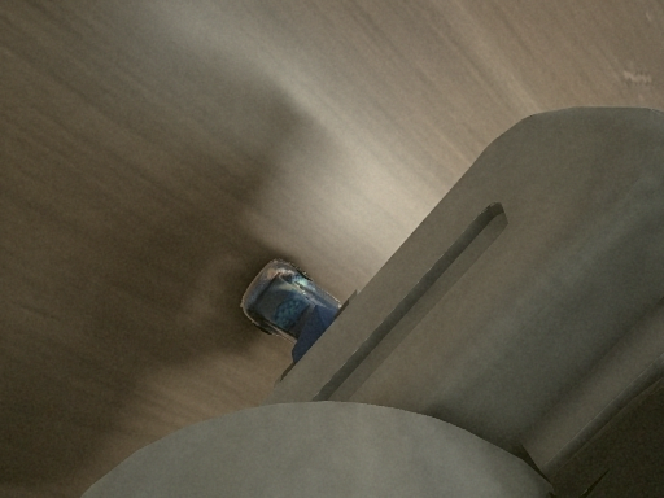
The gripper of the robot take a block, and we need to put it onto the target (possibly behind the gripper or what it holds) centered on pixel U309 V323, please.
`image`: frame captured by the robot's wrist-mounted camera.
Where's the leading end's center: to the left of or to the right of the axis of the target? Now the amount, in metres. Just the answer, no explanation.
0.005 m right
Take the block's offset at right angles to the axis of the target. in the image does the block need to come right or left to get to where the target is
left
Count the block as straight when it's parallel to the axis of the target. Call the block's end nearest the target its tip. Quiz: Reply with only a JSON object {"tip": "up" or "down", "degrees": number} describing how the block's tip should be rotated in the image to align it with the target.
{"tip": "down", "degrees": 5.3}
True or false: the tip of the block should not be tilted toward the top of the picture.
True
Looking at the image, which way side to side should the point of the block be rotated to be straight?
Left
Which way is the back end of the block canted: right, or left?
It's canted left.
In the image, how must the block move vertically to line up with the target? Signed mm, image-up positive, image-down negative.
+2 mm
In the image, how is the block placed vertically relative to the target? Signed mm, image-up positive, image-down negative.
-2 mm
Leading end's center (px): [328, 336]
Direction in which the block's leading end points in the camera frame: [-0.19, -0.33, 0.92]
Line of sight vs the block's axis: 33.0°
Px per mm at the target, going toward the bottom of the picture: 2.0
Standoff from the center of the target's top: 0.012 m
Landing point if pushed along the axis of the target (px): [320, 325]
